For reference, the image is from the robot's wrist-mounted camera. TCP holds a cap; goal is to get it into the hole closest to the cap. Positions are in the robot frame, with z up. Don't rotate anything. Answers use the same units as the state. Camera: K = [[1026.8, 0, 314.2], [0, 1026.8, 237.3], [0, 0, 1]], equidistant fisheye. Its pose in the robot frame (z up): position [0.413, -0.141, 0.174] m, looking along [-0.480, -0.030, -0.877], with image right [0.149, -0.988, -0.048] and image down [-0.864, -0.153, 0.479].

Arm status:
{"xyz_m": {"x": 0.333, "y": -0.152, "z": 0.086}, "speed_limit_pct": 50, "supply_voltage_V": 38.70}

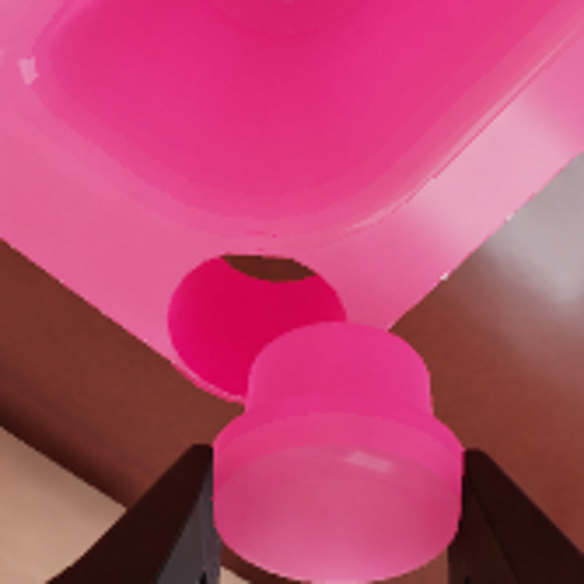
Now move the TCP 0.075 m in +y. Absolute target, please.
{"x": 0.333, "y": -0.077, "z": 0.086}

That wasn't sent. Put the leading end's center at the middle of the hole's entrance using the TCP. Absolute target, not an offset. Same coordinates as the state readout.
{"x": 0.332, "y": -0.141, "z": 0.074}
